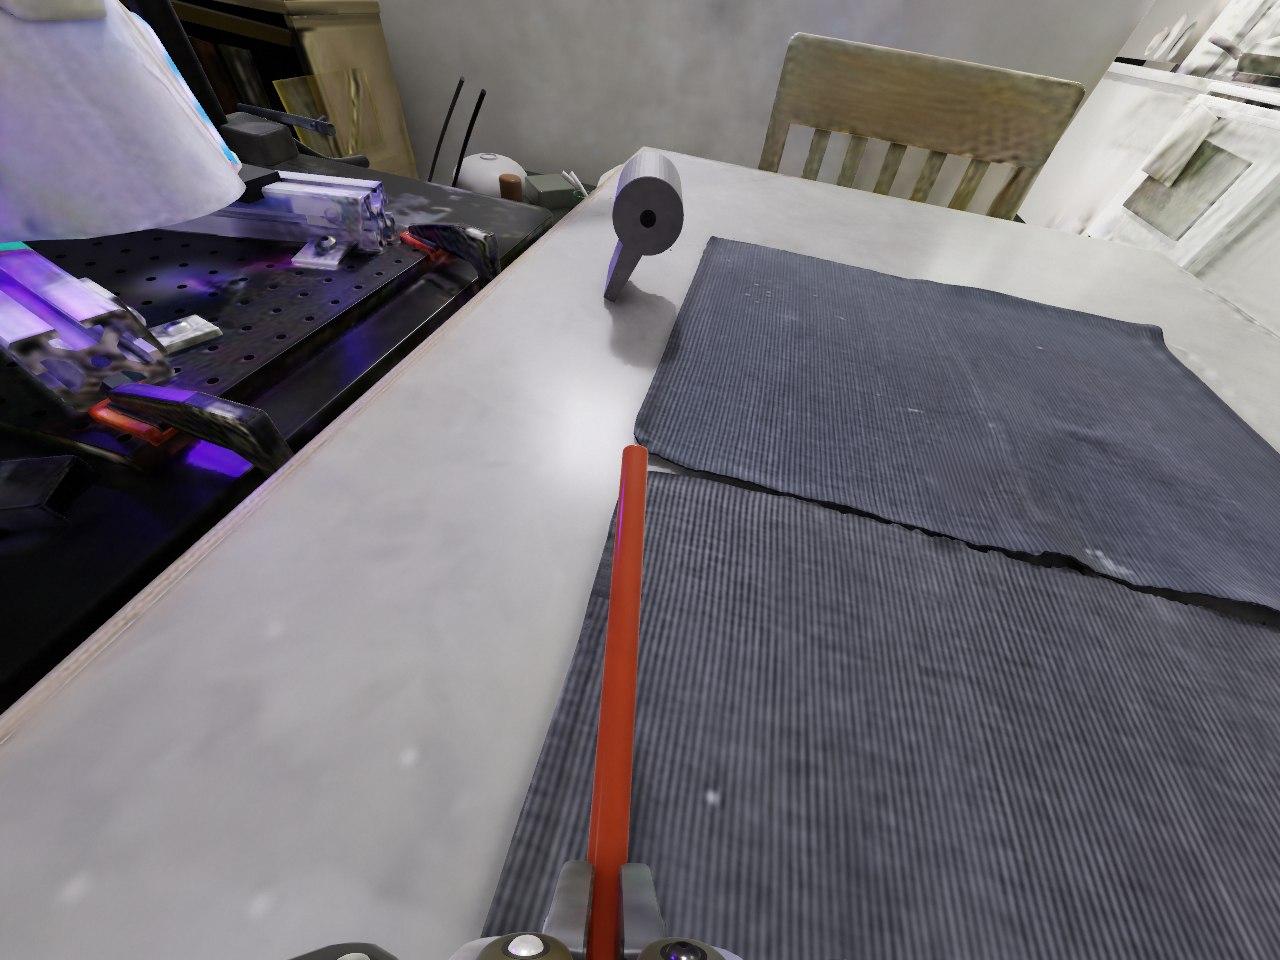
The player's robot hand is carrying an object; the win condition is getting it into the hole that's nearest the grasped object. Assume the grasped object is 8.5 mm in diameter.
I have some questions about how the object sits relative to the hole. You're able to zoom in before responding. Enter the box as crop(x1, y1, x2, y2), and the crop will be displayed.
crop(340, 60, 840, 560)
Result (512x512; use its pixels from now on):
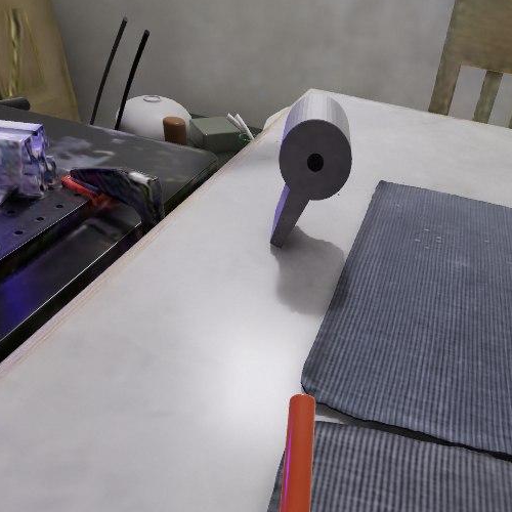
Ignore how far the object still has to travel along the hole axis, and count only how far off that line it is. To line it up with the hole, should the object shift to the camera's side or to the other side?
the other side
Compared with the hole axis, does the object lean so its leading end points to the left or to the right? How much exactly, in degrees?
right, 0.7°
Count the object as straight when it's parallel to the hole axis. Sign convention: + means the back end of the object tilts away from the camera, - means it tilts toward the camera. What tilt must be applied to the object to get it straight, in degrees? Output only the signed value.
-10.3
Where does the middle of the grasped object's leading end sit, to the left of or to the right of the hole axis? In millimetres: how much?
0.0 mm
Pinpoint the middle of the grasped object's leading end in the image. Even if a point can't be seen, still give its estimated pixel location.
(302, 401)
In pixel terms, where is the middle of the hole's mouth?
(315, 162)
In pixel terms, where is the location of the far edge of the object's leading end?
(302, 408)
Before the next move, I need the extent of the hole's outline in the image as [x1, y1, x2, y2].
[307, 153, 323, 171]
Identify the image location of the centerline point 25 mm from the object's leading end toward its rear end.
(297, 471)
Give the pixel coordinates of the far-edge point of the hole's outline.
(314, 171)
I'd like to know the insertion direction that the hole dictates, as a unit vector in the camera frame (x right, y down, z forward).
[0.03, -0.76, 0.65]
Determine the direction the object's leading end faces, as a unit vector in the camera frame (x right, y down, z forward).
[0.05, -0.86, 0.50]
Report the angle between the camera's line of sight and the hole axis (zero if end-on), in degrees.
18.3°
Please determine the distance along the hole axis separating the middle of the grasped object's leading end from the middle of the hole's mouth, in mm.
228.5 mm
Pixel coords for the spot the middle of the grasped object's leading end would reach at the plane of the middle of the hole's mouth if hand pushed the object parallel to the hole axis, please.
(316, 151)
